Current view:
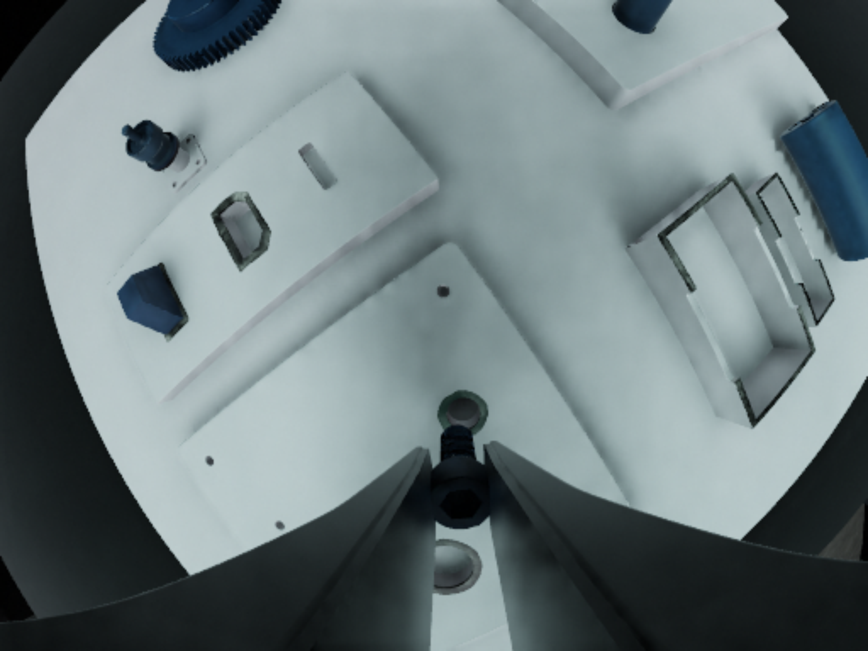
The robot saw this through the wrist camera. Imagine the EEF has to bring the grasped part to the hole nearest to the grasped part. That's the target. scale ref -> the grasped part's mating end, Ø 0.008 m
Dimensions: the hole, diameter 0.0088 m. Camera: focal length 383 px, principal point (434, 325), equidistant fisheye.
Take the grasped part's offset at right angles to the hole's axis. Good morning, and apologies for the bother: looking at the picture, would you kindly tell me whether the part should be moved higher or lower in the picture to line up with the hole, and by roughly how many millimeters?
Higher, by 4.9 mm
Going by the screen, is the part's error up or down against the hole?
The error is down on the screen.
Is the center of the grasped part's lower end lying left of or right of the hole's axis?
left
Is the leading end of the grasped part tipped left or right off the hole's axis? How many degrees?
1° left
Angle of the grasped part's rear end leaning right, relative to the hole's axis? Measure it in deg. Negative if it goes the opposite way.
1
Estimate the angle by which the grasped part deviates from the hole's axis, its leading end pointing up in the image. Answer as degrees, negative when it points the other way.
9
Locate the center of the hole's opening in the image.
(463, 413)
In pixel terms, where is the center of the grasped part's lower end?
(456, 438)
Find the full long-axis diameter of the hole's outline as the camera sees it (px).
34
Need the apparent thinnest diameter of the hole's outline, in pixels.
32
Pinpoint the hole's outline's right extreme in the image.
(480, 413)
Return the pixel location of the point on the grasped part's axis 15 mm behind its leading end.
(458, 468)
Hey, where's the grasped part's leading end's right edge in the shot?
(473, 438)
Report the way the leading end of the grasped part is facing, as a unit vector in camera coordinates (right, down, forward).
[0.03, -0.16, 0.99]
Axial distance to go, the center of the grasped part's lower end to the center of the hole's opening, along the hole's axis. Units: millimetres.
Unclear when looking along the axis: probably 1 to 12 mm. A look from the side would help.
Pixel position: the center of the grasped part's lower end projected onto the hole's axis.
(464, 419)
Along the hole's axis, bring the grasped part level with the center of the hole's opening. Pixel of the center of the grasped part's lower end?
(456, 431)
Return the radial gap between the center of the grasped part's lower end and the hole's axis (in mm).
5.2
